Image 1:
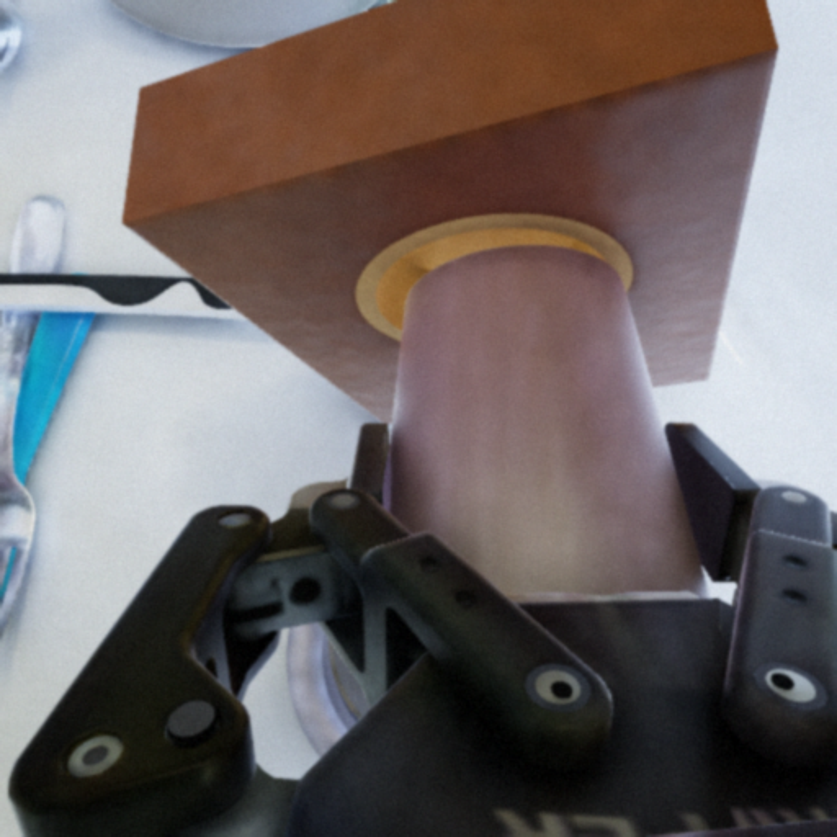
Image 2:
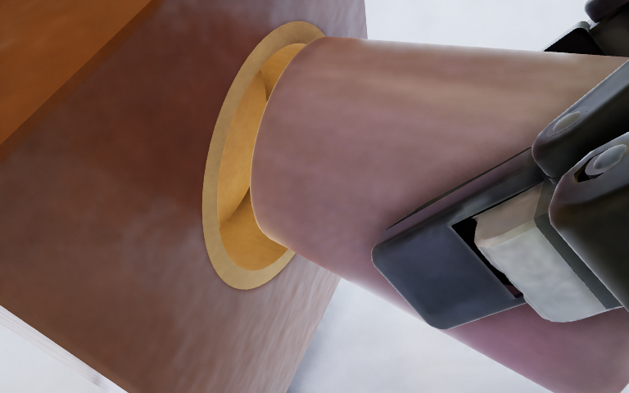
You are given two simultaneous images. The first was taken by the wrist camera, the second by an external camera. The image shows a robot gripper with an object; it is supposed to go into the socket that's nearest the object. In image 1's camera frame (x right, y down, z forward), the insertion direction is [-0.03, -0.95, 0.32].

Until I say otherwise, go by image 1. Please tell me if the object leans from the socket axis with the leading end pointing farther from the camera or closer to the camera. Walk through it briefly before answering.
Leading end at (511, 296)
50 mm back along its center line: (524, 482)
If it were straight, that would be at (526, 480)
The difference has a component of 2.1 px farther from the camera
At about 0.9 px/mm, that's 2.1 / 0.9 = 2.3 mm
Its tail end leans asin(2.3 / 50) = 3° that way, so its leading end points closer to the camera
Answer: closer
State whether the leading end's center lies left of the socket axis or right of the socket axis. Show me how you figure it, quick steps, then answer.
Leading end at (511, 296), socket at (491, 296)
Gap along the axis ≈ 2.8 mm
Pushed straight in, it lands at (510, 287)
Its miss has a component of 19.8 px right
Scale that way ≈ 3.74 px/mm
Offset = 19.8 / 3.74 = 5.3 mm
Answer: right
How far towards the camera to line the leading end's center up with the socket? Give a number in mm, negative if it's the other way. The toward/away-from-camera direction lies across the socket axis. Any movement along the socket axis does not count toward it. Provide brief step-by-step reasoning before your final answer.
Image 1: leading end at (511, 296), socket at (491, 296)
Image 2: leading end at (302, 140), socket at (285, 161)
Let g be the gap along the axis, d the offset away from image 1's camera, and s the offset to the right in image 1
s ≈ 5.3 mm
In image 1 it looks 0.4 mm out along the axis: 0.88 g + 0.48 d - 0.01 s = 0.4
In image 2 it looks -6.7 mm across the axis (down is positive): 0.71 d - 0.7 s = -6.7
Solving: g = 2.8 mm, d = -4.2 mm
Answer: -4.2
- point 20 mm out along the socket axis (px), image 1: (496, 364)
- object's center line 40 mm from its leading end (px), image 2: (442, 183)
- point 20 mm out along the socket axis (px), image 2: (351, 179)
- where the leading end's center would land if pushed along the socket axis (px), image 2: (293, 138)
